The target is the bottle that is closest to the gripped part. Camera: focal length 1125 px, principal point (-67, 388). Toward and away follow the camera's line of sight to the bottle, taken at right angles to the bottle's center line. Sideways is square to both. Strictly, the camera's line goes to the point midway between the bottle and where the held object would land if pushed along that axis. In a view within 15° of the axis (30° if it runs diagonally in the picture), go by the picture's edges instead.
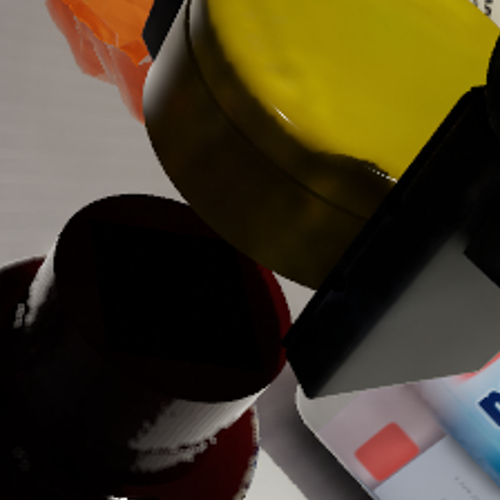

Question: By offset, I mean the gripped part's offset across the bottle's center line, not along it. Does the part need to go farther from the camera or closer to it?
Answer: Closer to the camera, by 3.3 mm.

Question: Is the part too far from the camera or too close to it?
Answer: Too far from the camera, by 3.3 mm.

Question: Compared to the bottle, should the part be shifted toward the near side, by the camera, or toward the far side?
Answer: Toward the near side, 3.3 mm.

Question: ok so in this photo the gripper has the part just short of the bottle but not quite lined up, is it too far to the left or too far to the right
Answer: too far to the right

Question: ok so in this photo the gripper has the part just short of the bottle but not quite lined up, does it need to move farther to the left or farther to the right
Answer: farther to the left

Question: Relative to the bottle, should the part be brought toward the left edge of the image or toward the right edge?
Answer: It should be brought toward the left edge.
